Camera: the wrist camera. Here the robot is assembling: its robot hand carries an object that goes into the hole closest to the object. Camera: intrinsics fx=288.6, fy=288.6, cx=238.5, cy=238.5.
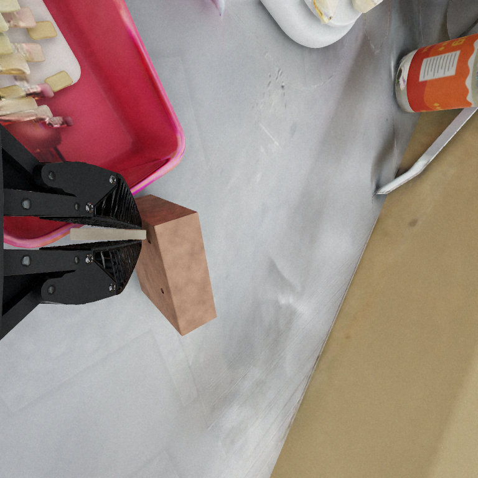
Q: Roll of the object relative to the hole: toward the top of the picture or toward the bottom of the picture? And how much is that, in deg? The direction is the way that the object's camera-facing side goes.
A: Unclear from this view: somewhere between 44 deg up and 1 deg down. A closer look or another angle would help.

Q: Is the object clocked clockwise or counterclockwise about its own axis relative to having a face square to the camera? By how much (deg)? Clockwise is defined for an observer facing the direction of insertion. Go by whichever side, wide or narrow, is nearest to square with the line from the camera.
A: Unclear from this view: somewhere between 38 deg clockwise and 7 deg counterclockwise. A closer look or another angle would help.

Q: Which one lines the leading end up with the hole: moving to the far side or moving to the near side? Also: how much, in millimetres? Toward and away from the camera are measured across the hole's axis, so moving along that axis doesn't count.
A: Unclear from this view: somewhere between 4.0 mm to the near side and 7.0 mm to the far side. I'd look again from closer, or from another side.

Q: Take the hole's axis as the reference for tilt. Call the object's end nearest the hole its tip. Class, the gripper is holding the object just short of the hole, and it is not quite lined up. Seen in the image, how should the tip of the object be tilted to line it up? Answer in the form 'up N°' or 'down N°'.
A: up 19°

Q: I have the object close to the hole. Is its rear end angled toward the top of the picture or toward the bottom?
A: Top

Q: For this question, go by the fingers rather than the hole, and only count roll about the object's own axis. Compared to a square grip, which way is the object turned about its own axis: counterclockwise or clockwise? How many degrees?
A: Can't tell exactly from this view: probably between 27 deg clockwise and 18 deg counterclockwise. A closer look or another angle would help.
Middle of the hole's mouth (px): (147, 236)
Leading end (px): (145, 234)
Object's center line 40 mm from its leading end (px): (81, 234)
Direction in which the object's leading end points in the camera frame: [0.84, 0.00, 0.55]

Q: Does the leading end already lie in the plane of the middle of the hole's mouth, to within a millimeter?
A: Yes
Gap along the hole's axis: 0.8 mm
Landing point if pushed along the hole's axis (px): (146, 234)
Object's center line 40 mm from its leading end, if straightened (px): (85, 254)
